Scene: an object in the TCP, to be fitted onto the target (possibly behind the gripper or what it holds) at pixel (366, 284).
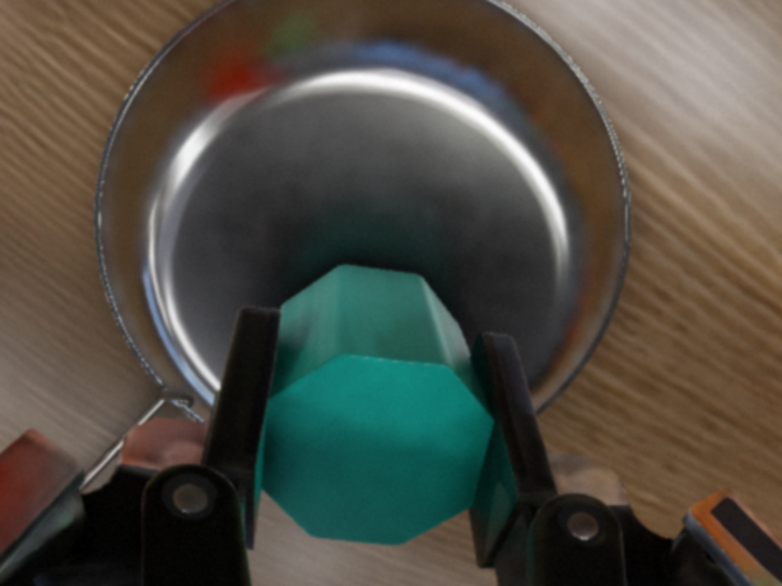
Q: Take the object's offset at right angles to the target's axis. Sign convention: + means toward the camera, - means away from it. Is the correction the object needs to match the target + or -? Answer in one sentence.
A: The correction is +.

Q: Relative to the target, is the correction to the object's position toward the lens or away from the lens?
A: Toward the lens
